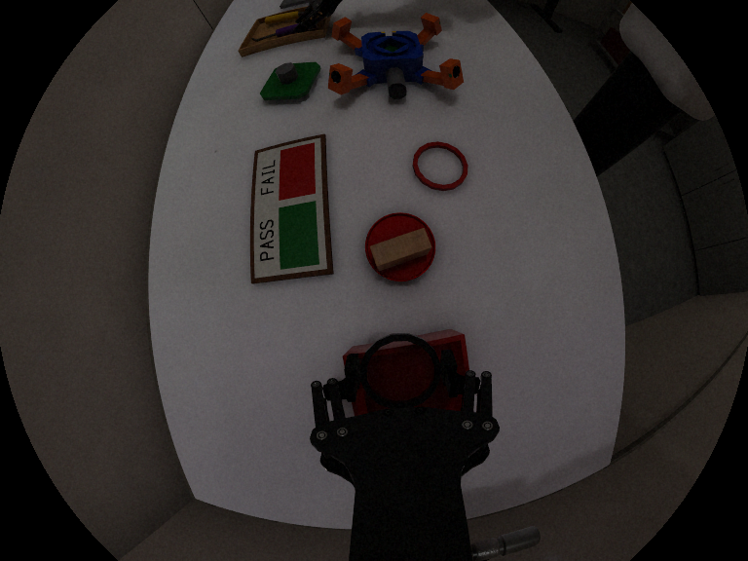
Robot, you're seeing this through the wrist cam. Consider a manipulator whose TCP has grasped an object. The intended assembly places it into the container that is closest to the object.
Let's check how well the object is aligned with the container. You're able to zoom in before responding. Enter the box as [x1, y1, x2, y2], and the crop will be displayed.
[220, 230, 530, 540]
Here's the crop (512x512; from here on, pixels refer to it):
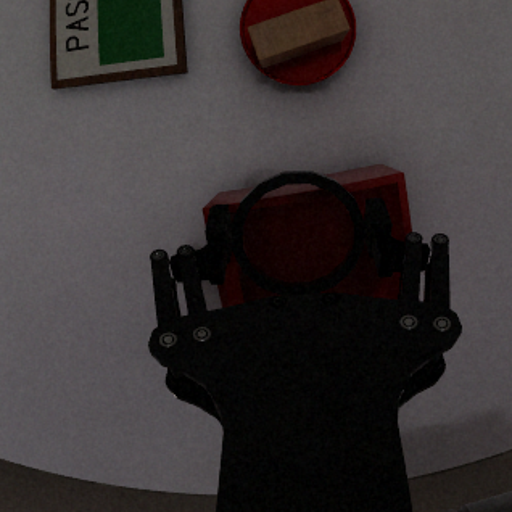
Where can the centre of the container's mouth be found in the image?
(319, 287)
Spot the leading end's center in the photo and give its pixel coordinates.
(298, 233)
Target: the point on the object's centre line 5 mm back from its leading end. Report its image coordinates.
(298, 237)
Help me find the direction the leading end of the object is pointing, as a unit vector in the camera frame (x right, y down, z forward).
[0.07, 0.02, 1.00]
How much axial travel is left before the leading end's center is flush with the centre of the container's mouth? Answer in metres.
0.0057 m
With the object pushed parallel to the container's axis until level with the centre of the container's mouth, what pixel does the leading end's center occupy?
(297, 230)
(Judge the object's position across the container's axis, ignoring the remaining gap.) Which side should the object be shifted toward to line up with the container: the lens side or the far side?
the far side
